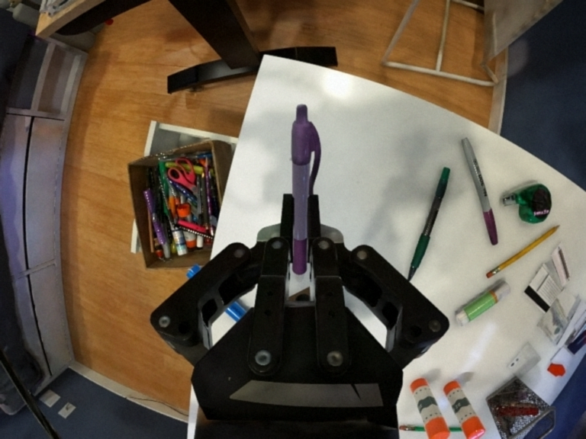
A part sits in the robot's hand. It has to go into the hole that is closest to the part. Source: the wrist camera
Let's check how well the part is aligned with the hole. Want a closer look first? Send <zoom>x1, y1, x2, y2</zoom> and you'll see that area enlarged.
<zoom>260, 220, 360, 320</zoom>
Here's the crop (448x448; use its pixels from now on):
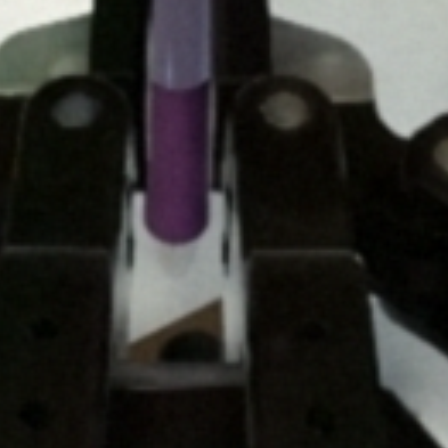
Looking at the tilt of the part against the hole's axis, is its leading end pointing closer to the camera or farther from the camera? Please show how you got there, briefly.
Leading end at (175, 270)
50 mm back along its center line: (178, 80)
If it were straight, that would be at (144, 55)
The difference has a component of 26.3 px closer to the camera
At about 3.93 px/mm, that's 26.3 / 3.93 = 6.7 mm
Its back end leans asin(6.7 / 50) = 8° that way, so its leading end points farther from the camera
Final answer: farther
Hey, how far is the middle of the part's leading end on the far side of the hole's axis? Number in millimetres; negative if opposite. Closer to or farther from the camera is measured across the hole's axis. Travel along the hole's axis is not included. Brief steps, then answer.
Leading end at (175, 270), hole at (191, 355)
Gap along the axis ≈ 28.5 mm
Pushed straight in, it lands at (189, 365)
Its miss has a component of 10.0 px closer to the camera
Scale that way ≈ 3.85 px/mm
Offset = 10.0 / 3.85 = 2.6 mm
Final answer: -2.6
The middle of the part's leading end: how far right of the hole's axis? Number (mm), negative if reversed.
-0.8
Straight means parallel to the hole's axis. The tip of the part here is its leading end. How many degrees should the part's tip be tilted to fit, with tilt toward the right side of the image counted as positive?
5°
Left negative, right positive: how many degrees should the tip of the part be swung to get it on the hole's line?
5°
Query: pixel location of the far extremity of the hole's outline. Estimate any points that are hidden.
(188, 332)
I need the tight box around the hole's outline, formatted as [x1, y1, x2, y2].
[161, 331, 222, 379]
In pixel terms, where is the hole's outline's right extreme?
(222, 350)
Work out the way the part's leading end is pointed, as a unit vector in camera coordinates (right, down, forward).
[0.01, 0.75, 0.67]
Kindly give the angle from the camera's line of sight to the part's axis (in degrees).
36°
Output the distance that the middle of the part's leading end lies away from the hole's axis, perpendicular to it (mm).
2.7 mm
